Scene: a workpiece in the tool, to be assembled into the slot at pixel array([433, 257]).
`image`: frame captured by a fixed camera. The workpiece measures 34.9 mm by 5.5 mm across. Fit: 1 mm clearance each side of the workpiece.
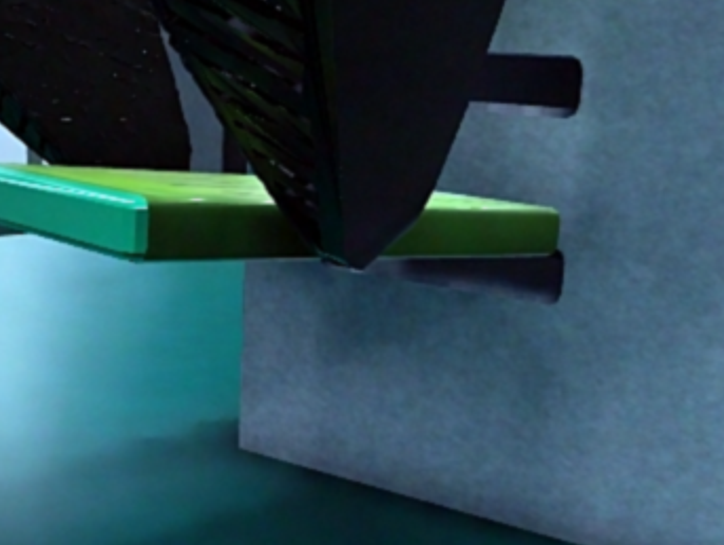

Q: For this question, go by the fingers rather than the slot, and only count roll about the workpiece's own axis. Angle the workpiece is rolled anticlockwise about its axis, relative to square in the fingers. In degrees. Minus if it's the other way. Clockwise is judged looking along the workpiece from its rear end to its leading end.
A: +1
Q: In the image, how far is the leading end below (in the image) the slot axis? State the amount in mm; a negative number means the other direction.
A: -4.8
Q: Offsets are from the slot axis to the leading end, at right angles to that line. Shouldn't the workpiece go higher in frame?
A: No
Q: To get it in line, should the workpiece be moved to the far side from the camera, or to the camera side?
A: To the far side from the camera, 7.6 mm.
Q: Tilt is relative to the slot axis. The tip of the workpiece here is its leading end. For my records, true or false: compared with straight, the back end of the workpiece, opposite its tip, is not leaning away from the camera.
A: False
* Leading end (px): (451, 215)
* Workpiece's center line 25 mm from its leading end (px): (295, 211)
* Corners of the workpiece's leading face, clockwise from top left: (359, 179), (567, 209), (561, 257), (355, 220)
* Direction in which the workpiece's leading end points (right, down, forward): [0.73, -0.05, 0.68]
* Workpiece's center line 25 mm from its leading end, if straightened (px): (341, 236)
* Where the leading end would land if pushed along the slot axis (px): (475, 210)
